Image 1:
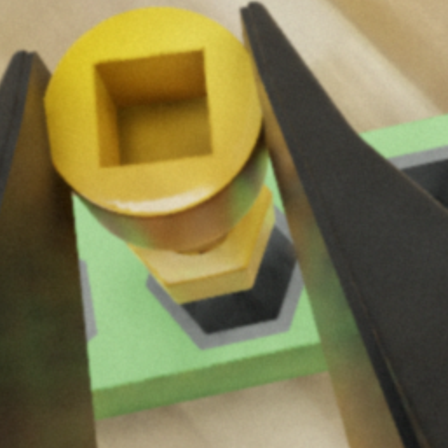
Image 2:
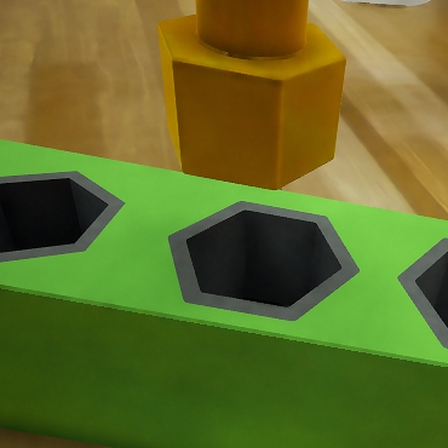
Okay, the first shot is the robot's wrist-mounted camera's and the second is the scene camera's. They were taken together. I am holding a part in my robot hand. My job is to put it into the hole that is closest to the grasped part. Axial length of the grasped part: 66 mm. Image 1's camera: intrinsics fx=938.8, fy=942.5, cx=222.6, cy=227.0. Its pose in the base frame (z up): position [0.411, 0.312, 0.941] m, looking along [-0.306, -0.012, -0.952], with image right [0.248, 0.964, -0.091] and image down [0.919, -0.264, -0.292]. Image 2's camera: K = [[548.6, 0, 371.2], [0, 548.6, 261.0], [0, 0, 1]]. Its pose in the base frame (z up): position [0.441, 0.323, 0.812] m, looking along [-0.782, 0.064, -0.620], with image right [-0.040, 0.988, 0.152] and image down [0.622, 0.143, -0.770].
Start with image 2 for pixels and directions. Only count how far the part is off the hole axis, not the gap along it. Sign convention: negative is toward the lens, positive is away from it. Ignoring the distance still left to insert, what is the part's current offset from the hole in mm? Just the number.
2

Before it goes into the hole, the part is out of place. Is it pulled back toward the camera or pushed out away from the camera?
Pushed out

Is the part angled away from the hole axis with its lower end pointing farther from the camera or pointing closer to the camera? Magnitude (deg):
2° farther

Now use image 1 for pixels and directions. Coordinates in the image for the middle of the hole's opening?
(230, 266)

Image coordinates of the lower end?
(202, 234)

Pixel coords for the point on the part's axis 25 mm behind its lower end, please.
(188, 198)

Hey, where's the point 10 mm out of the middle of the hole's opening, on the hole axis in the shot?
(225, 254)

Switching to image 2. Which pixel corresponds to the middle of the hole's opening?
(264, 253)

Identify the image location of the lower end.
(251, 144)

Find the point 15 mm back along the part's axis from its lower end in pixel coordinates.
(252, 58)

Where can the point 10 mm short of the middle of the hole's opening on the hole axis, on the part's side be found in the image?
(265, 211)

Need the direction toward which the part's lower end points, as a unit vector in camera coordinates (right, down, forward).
[-0.15, 0.74, 0.65]

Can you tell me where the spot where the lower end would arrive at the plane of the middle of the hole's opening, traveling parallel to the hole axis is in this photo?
(249, 247)

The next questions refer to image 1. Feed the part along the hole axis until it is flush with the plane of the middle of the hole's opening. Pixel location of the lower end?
(214, 264)

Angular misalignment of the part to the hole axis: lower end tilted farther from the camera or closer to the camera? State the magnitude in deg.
2° farther

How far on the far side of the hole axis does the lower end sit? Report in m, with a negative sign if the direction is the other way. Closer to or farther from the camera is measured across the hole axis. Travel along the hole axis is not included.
0.002
